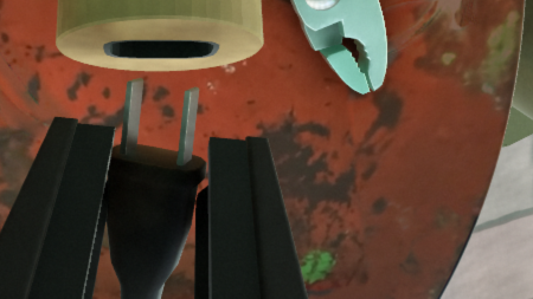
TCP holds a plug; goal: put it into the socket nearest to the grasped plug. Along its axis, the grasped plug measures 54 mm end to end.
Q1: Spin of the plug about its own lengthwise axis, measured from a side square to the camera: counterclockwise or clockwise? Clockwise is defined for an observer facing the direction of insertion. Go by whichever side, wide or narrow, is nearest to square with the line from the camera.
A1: Counterclockwise
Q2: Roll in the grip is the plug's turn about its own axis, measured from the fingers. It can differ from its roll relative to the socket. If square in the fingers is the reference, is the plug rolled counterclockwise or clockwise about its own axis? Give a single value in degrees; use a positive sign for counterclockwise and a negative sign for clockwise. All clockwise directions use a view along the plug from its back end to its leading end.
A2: +21
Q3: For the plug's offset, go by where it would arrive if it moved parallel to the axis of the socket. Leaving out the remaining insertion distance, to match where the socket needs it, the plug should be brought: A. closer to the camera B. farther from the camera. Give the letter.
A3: B
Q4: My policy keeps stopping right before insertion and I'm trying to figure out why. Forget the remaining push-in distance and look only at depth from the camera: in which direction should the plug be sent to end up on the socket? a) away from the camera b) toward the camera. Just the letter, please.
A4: a
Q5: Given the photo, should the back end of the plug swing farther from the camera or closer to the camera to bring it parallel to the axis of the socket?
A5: Closer
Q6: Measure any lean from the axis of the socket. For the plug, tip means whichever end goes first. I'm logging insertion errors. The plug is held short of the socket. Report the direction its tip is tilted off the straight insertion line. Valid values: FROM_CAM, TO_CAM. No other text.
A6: TO_CAM
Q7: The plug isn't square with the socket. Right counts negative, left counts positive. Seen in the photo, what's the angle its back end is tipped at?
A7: 6°
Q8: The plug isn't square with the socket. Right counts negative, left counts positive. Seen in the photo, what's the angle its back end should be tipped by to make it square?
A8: -6°
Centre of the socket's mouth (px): [161, 50]
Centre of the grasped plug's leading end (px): [163, 83]
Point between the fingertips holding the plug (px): [157, 173]
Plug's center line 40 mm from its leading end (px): [144, 260]
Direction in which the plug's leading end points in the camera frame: [0.11, -0.99, -0.07]
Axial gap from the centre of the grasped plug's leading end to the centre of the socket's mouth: 9.7 mm
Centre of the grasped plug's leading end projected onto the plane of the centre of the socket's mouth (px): [163, 40]
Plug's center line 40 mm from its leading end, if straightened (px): [165, 284]
